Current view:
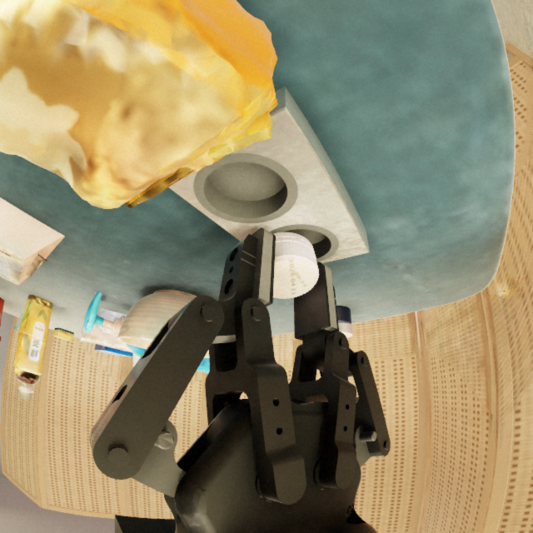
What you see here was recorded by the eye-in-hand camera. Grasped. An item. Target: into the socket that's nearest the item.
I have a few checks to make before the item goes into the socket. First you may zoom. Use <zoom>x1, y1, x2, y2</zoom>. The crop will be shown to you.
<zoom>190, 190, 360, 360</zoom>
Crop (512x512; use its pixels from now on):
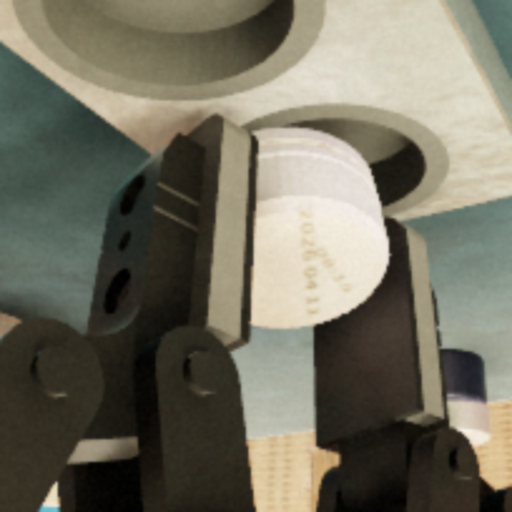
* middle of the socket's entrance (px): (330, 172)
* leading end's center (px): (279, 198)
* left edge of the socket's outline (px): (234, 172)
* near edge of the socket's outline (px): (333, 118)
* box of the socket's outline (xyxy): [234, 118, 425, 215]
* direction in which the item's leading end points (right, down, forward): [-0.04, -0.74, 0.67]
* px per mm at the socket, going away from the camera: 2.9
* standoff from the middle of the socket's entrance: 5.3 mm
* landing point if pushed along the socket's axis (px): (280, 172)
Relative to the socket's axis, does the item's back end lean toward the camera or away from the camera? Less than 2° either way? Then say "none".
toward
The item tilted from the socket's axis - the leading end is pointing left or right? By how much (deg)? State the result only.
6° left
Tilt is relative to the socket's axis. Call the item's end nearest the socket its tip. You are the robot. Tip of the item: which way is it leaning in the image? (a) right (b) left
b
